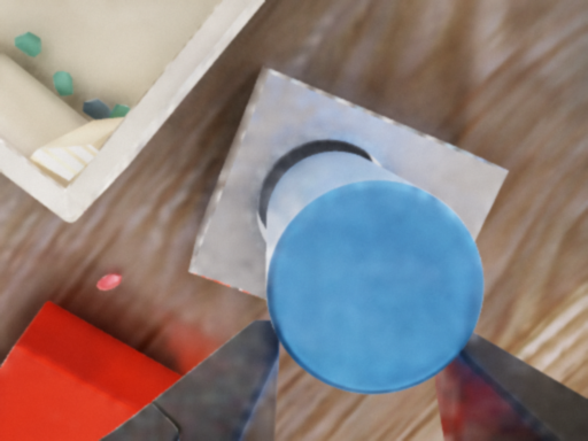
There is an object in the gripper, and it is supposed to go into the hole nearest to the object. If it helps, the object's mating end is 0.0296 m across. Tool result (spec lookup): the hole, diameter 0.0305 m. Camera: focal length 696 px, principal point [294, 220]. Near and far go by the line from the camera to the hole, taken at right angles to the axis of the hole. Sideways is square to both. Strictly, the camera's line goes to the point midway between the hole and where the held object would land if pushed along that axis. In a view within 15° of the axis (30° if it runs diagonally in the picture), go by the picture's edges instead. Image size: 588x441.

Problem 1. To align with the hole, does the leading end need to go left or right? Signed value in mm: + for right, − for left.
-0.5
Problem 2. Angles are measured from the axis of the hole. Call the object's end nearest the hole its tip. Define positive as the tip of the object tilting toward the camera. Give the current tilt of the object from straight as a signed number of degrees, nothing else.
-5.2
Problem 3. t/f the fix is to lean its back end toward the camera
false
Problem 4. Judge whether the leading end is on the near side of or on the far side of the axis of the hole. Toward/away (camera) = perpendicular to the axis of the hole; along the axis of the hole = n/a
Far side
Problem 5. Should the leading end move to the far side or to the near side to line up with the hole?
Near side
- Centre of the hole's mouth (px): [326, 208]
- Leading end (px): [334, 218]
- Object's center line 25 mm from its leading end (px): [347, 240]
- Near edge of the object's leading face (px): [302, 159]
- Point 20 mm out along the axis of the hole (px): [338, 232]
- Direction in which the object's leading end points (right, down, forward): [-0.04, -0.16, 0.99]
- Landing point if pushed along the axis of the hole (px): [333, 216]
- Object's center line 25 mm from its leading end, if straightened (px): [352, 251]
